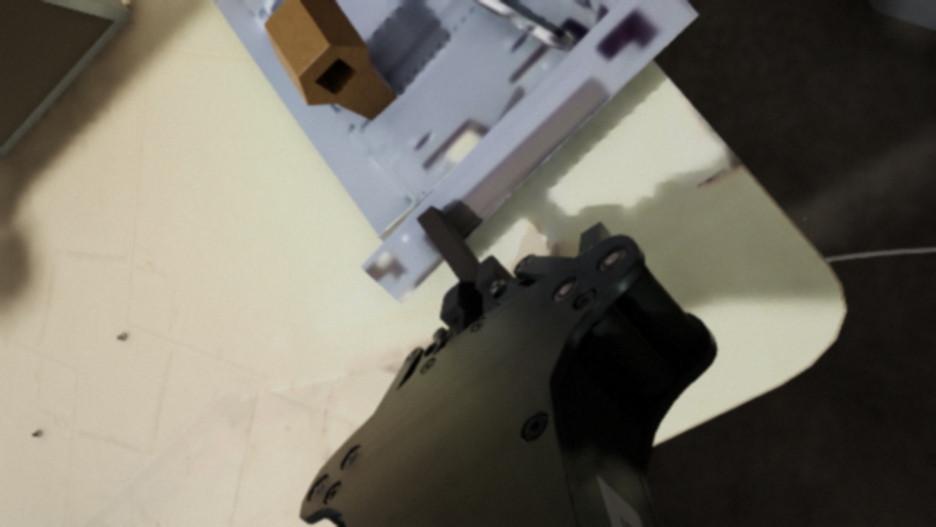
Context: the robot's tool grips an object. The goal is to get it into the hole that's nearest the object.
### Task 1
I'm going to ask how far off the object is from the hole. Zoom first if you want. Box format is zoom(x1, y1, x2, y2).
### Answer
zoom(240, 10, 570, 340)
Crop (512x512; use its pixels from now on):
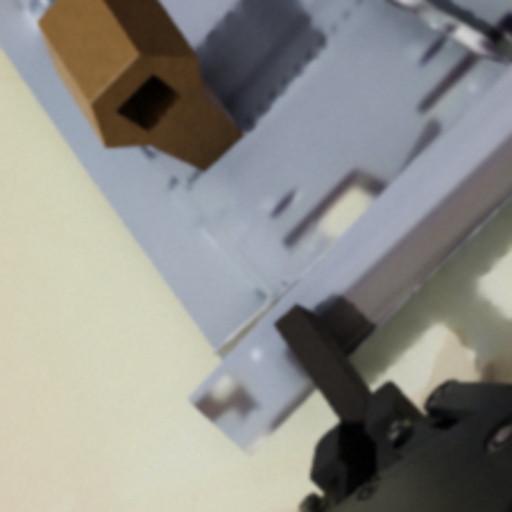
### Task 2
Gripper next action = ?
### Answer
Tilt the object's back end 8.1 deg away from the viewer, pivoting on its leading end. Move the object 4 mm toward the viewer. Then slide it straight in.
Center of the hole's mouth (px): (151, 104)
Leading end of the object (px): (293, 317)
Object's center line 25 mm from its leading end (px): (349, 399)
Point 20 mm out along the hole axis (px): (191, 164)
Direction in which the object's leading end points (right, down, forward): [-0.54, -0.78, 0.32]
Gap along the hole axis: 66 mm
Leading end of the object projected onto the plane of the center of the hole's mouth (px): (156, 112)
